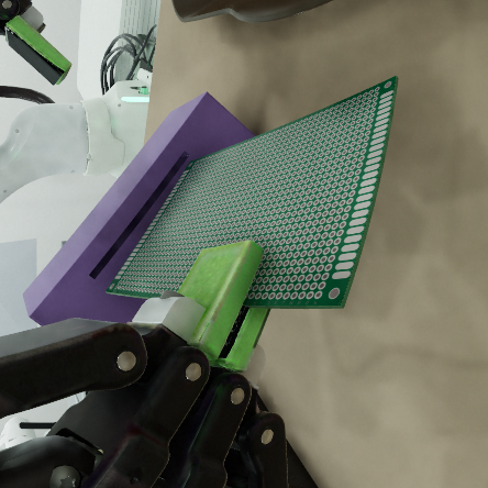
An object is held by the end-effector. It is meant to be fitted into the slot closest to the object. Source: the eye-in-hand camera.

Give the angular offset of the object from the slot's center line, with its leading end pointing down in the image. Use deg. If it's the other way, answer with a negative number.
+7

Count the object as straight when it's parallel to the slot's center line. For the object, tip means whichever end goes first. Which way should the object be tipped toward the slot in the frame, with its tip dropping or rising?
rising

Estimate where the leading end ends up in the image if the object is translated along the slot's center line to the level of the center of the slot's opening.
(142, 222)

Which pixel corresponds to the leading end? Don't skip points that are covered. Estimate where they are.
(152, 223)

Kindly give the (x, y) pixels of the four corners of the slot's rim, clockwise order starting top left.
(184, 150), (189, 154), (94, 279), (88, 275)

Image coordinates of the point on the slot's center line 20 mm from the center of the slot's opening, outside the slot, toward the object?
(155, 214)

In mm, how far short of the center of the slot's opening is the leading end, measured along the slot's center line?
15.6 mm

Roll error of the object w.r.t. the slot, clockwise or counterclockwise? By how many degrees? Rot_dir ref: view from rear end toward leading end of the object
0°

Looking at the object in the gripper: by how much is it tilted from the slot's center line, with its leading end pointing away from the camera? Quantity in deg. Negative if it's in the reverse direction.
-11

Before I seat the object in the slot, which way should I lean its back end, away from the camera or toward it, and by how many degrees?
Toward the camera, by 11 degrees.

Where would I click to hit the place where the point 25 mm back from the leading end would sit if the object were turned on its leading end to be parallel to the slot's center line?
(172, 225)
